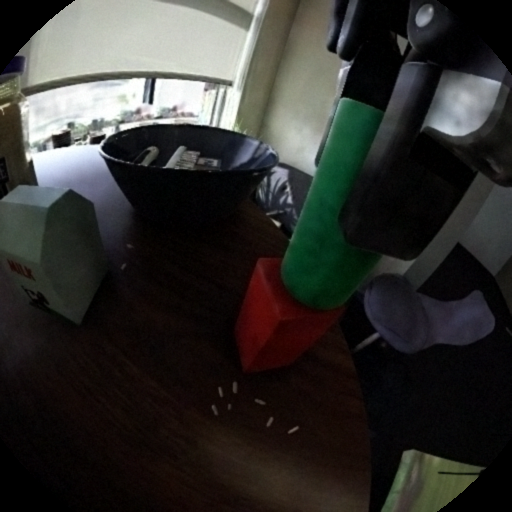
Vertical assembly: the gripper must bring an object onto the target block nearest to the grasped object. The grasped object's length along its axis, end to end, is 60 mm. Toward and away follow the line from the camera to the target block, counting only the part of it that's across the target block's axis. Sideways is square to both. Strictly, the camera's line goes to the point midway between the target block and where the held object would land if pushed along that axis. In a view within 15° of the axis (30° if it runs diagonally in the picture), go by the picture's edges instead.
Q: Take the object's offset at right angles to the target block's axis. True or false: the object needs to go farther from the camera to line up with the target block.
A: False

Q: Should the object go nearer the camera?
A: Yes

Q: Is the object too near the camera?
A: No

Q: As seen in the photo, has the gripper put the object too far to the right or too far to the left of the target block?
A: It has put it too far to the right.

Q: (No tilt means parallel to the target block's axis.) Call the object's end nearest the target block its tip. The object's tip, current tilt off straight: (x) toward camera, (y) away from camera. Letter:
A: y

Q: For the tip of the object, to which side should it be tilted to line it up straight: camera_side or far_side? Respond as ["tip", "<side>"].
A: ["tip", "camera_side"]

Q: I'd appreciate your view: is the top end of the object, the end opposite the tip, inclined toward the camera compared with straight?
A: Yes
